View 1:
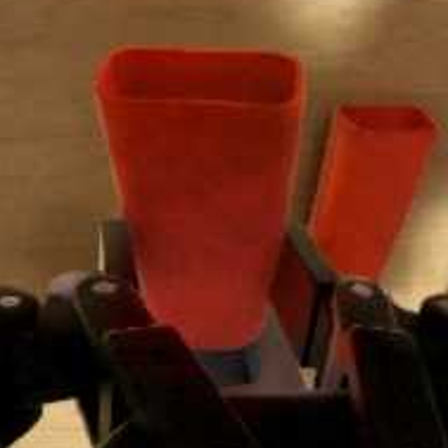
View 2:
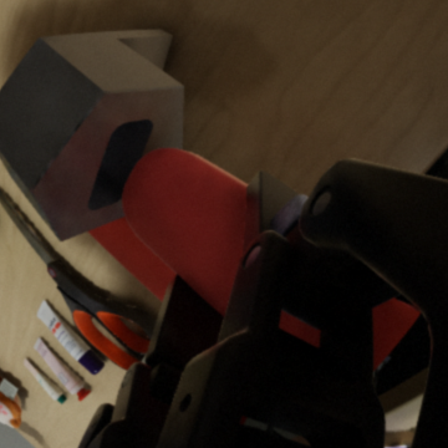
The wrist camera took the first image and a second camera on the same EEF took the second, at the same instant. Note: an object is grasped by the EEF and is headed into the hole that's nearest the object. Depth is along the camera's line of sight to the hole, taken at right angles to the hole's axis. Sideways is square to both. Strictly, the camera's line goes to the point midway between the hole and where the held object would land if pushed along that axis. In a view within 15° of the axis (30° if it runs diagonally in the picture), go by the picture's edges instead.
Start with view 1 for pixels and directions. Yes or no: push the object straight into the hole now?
No. Tilt the object's tail end 6 degrees right, pivoting on its leading end. Turn it 20 degrees counterclockwise, as seen from its tail end. Shift the object 10.4 mm toward the camera. Then push it straight in.
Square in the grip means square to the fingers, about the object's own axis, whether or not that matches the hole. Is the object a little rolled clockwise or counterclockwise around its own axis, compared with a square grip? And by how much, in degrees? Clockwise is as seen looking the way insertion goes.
clockwise, 11 degrees
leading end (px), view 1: (208,331)
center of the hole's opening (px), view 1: (201,363)
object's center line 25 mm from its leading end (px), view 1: (207,290)
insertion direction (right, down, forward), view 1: [0.08, 0.57, 0.82]
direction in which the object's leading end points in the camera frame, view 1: [0.18, 0.57, 0.80]
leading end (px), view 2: (139,174)
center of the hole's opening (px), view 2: (119,166)
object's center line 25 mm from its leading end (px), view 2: (188,212)
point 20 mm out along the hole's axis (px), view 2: (156,202)
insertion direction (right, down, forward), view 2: [-0.70, -0.62, 0.35]
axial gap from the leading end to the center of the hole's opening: 2.7 mm
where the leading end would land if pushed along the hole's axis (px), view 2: (135,170)
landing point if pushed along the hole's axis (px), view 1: (207,335)
